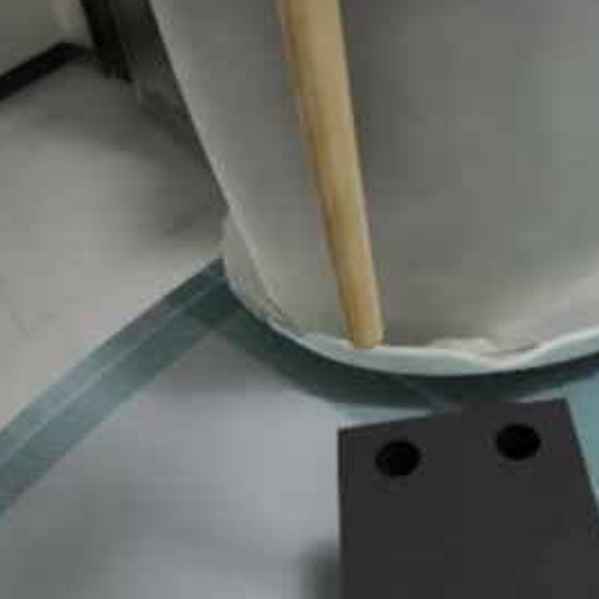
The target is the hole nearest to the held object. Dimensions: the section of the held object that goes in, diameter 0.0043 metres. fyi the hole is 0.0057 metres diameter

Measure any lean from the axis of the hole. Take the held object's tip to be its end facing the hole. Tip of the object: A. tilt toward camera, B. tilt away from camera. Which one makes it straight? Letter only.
B

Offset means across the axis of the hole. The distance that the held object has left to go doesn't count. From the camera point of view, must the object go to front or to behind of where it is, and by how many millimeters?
To behind, 1.5 mm
